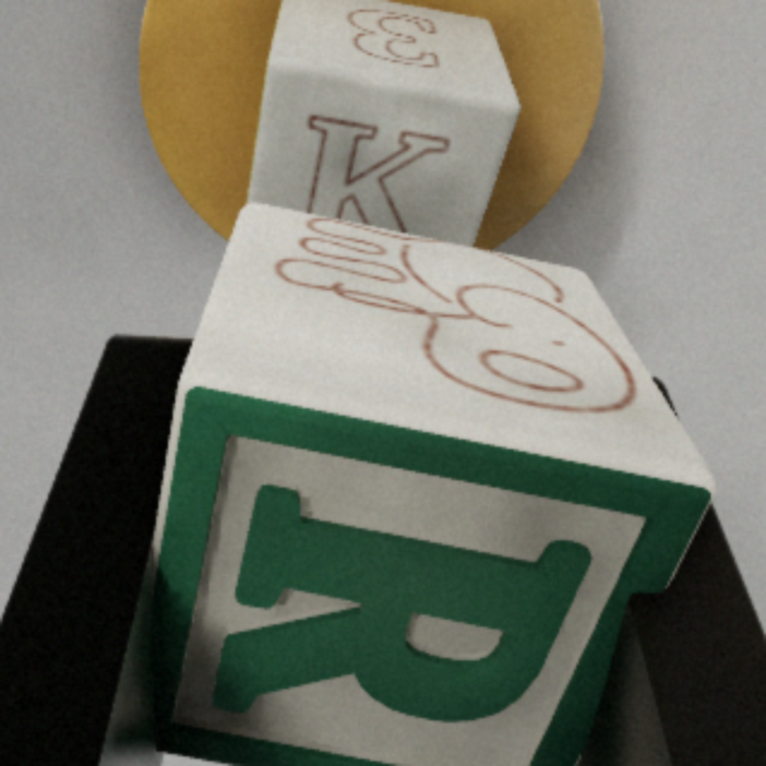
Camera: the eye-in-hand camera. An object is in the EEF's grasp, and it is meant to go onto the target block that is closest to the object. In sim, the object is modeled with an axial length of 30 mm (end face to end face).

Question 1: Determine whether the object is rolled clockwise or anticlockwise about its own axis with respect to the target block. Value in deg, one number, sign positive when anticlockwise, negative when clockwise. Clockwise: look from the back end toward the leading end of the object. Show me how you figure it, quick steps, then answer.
Across its leading end, its midline runs from (215, 349) to (534, 413)
Matched to the target block, that would run from (215, 351) to (535, 410)
So it's rolled about 1° clockwise
Answer: -1
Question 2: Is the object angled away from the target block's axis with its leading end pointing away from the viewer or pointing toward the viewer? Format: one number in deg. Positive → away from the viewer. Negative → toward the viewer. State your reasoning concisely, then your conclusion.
Leading end at (376, 381)
30 mm back along its center line: (388, 630)
If it were straight, that would be at (382, 692)
The difference has a component of 53.0 px toward the viewer
At about 8.82 px/mm, that's 53.0 / 8.82 = 6.0 mm
Its back end leans asin(6.0 / 30) = 12° that way, so its leading end points away from the viewer
Answer: +12
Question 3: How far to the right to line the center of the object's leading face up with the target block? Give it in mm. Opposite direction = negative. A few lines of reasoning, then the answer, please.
Leading end at (376, 381), target block at (369, 194)
Gap along the axis ≈ 35.5 mm
Pushed straight on, it lands at (372, 192)
Its miss has a component of 3.1 px to the right
Scale that way ≈ 7.99 px/mm
Offset = 3.1 / 7.99 = 0.4 mm
Answer: -0.4
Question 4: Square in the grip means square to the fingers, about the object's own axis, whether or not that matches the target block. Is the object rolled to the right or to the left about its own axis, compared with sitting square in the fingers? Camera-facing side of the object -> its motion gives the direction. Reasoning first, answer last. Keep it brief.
Across its leading end, its midline runs from (215, 349) to (534, 413)
Square in the fingers, that would run from (214, 369) to (540, 393)
So it's rolled about 8° to the right
Answer: right
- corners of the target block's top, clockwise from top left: (266, 57), (525, 103), (454, 308), (235, 271)
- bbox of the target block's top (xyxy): [235, 57, 525, 308]
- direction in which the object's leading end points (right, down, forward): [0.06, -0.43, 0.90]
